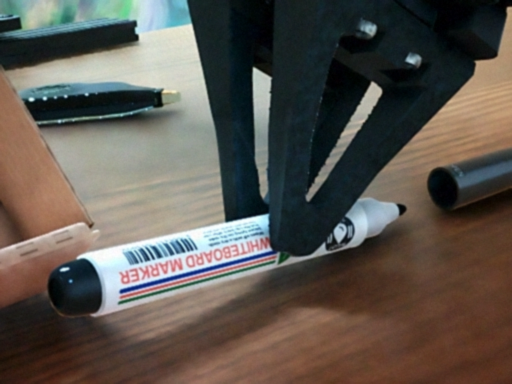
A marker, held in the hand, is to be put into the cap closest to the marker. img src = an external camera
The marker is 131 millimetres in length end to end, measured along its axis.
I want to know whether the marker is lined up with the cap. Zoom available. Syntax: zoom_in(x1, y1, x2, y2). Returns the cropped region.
zoom_in(300, 130, 460, 290)
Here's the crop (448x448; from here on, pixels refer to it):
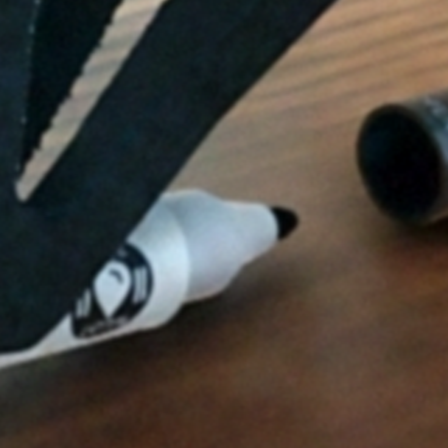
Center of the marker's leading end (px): [294, 219]
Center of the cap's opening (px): [400, 164]
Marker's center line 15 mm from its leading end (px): [211, 239]
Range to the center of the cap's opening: 31.2 cm
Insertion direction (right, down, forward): [0.83, -0.24, 0.51]
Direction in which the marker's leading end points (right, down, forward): [0.75, -0.15, 0.64]
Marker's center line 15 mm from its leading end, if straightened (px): [199, 250]
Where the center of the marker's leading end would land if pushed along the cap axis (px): [388, 187]
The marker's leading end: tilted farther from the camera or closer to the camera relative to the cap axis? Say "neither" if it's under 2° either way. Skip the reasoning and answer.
Farther
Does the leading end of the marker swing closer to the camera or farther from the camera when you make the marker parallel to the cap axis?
Closer
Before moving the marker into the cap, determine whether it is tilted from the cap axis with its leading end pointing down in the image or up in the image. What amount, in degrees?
3° down
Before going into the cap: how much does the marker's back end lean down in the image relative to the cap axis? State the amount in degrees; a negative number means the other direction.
-3
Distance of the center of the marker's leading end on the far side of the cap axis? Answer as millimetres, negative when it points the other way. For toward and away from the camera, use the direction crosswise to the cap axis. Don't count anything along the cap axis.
3
